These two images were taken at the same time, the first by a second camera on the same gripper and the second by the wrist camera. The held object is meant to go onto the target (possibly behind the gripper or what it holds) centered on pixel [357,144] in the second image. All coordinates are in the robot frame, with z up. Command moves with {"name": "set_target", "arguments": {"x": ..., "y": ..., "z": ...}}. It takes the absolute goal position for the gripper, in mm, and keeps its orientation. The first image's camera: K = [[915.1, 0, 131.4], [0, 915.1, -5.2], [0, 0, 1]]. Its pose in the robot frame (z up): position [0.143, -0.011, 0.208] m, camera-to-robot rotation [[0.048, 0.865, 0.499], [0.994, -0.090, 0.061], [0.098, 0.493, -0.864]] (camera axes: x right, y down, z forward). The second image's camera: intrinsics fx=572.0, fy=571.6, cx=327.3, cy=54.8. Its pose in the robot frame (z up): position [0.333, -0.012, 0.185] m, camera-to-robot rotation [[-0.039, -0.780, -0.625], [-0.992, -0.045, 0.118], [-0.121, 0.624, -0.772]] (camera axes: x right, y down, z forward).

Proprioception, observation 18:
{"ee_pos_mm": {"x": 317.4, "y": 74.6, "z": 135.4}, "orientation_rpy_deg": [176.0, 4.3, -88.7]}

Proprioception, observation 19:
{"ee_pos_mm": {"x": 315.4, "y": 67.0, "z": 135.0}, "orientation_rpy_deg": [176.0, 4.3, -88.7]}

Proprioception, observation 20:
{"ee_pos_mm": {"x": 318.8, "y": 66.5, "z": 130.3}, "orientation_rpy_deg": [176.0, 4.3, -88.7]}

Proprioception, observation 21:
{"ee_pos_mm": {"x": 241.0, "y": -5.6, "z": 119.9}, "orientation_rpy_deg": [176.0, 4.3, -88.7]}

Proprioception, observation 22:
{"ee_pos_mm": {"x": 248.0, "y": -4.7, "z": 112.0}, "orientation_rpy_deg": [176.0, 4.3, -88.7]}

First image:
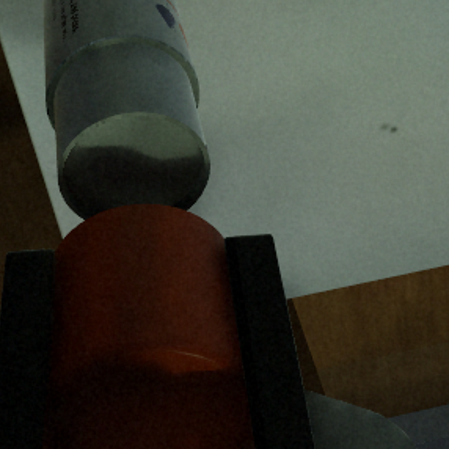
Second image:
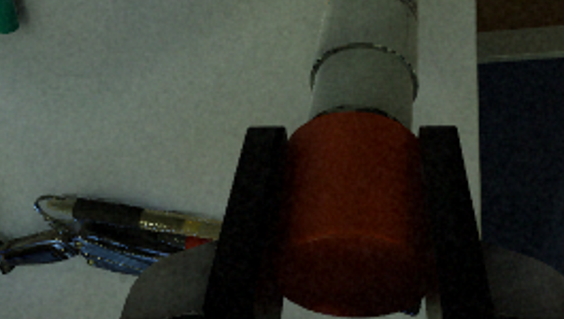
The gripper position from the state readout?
{"x": 248.0, "y": -4.7, "z": 112.0}
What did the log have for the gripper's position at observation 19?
{"x": 315.4, "y": 67.0, "z": 135.0}
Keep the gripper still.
{"name": "set_target", "arguments": {"x": 248.0, "y": -4.7, "z": 112.0}}
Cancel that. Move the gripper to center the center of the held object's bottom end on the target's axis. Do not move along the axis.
{"name": "set_target", "arguments": {"x": 239.2, "y": -4.3, "z": 112.0}}
